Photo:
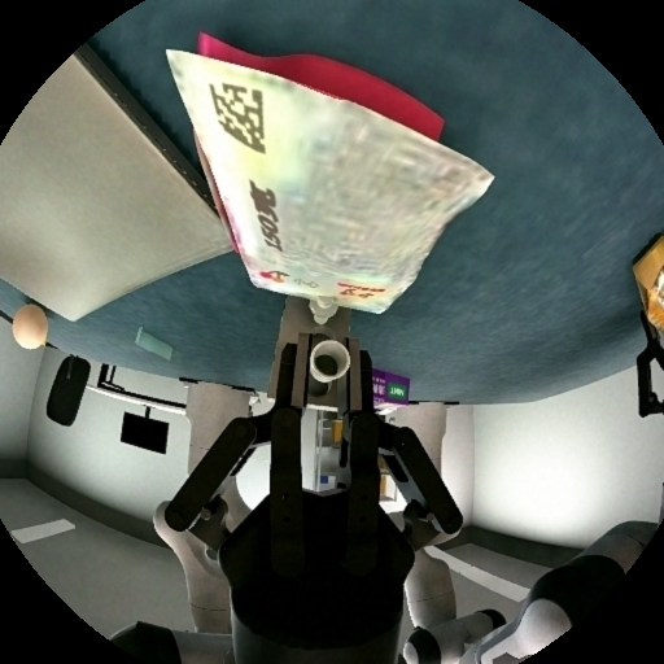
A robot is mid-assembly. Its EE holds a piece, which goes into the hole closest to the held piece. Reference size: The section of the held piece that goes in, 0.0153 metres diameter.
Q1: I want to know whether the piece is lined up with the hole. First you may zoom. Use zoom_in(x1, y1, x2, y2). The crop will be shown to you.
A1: zoom_in(260, 310, 390, 440)
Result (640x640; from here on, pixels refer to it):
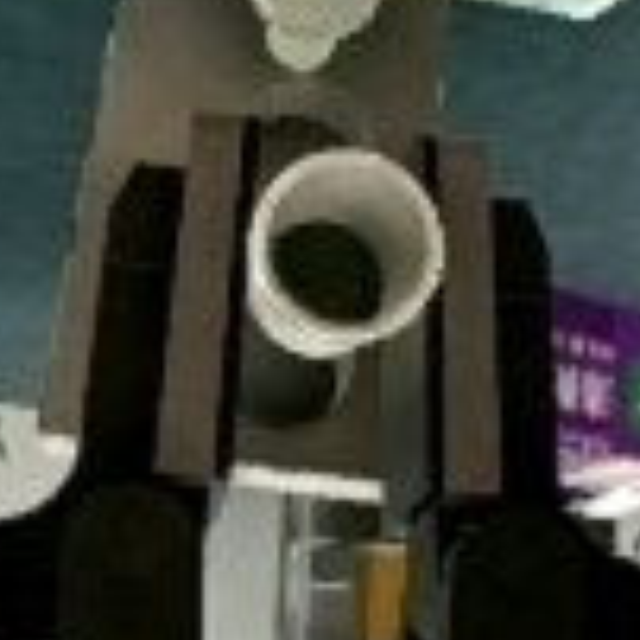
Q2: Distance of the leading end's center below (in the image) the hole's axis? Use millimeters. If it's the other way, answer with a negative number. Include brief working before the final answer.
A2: Leading end at (316, 288), hole at (280, 354)
Gap along the axis ≈ 32.3 mm
Pushed straight in, it lands at (281, 354)
Its miss has a component of 0.3 px down in the image
Scale that way ≈ 7.62 px/mm
Offset = 0.3 / 7.62 = 0.0 mm
Answer: 0.0
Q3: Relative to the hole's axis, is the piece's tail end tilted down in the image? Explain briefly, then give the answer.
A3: Leading end at (316, 288)
20 mm back along its center line: (345, 247)
If it were straight, that would be at (348, 229)
The difference has a component of 18.0 px down in the image
At about 10.67 px/mm, that's 18.0 / 10.67 = 1.7 mm
Its tail end leans asin(1.7 / 20) = 5° that way, so its leading end points up in the image
Answer: Yes
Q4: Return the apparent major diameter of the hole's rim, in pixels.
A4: 148 px
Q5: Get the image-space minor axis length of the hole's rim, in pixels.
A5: 142 px
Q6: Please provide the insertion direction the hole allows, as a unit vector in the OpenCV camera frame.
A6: [-0.17, 0.39, 0.90]
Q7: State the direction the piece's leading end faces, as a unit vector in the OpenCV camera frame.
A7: [-0.16, 0.31, 0.94]
